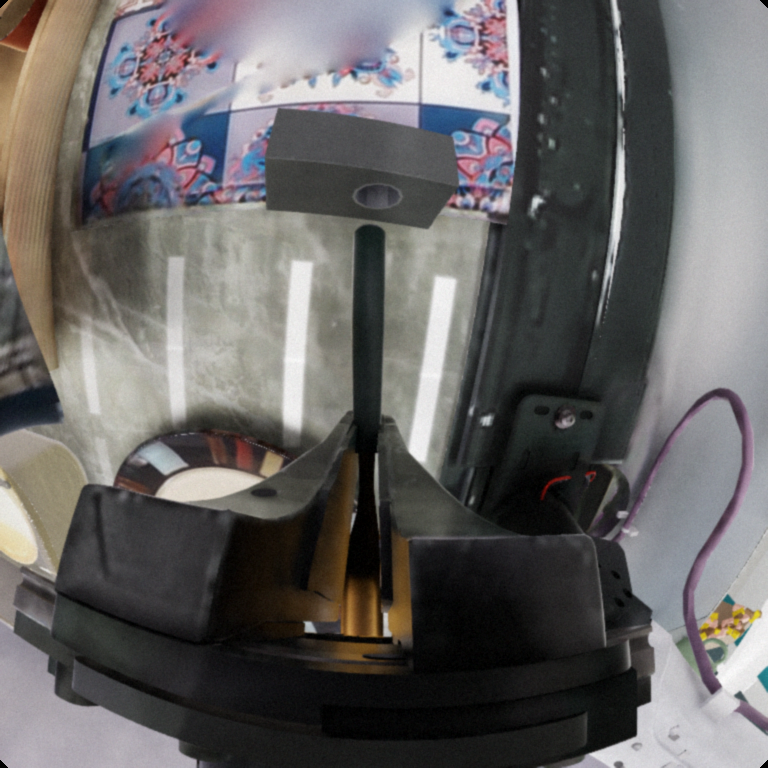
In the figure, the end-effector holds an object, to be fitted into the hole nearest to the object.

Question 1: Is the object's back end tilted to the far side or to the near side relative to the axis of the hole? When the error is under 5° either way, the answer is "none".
none
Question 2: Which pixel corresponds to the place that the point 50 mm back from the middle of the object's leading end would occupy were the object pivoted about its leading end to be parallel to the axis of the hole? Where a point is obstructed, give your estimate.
[367, 343]
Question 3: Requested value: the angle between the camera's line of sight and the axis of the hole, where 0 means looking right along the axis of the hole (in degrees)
52°
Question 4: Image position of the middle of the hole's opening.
[377, 196]
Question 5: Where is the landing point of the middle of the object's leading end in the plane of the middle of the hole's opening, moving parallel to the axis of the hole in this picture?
[370, 211]
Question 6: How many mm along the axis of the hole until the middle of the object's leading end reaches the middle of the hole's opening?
8.5 mm
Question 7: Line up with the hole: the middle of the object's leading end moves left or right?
right
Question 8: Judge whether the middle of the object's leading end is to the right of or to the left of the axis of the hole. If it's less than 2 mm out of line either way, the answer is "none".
left
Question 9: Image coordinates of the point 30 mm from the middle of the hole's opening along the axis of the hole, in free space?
[376, 261]
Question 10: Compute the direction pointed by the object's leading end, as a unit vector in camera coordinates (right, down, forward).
[0.01, -0.99, 0.16]
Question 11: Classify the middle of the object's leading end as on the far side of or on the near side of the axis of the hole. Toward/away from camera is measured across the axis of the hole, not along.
far side
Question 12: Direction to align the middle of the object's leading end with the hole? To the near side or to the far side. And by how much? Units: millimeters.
near side, 10.7 mm
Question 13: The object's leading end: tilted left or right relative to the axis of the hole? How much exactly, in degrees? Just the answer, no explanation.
0°
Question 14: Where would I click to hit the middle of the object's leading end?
[370, 227]
